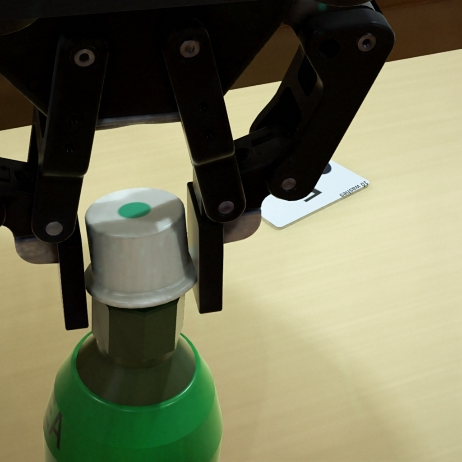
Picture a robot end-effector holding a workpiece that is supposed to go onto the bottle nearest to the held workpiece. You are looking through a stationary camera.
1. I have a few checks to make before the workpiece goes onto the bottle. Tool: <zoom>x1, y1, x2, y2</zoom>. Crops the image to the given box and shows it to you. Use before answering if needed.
<zoom>50, 180, 230, 360</zoom>
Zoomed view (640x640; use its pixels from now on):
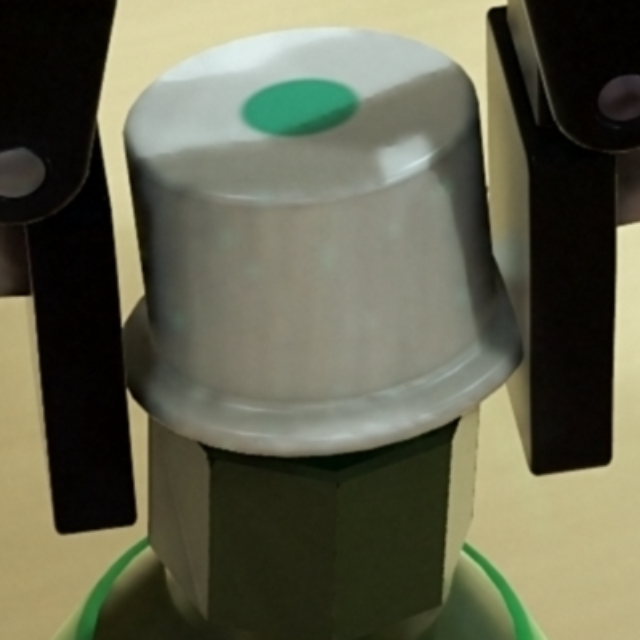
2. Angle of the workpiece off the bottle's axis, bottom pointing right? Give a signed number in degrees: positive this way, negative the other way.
8
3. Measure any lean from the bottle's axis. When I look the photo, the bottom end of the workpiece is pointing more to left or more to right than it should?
right
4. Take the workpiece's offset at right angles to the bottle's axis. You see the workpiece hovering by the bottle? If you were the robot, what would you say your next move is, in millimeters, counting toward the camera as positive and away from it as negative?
-2.1 mm
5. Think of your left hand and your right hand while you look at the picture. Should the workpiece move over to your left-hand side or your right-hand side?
It should move over to the left-hand side.
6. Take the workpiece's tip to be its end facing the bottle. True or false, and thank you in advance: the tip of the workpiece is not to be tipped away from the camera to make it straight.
False
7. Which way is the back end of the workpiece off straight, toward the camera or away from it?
Away from the camera, by 9°.
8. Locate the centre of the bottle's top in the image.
(317, 368)
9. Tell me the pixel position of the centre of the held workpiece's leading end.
(327, 344)
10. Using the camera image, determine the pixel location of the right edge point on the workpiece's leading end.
(536, 327)
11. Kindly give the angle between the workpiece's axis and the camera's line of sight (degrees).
59
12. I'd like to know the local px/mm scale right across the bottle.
11.4
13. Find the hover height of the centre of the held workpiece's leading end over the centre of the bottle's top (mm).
4.6
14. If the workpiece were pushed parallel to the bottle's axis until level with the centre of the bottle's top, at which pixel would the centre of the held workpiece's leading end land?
(325, 384)
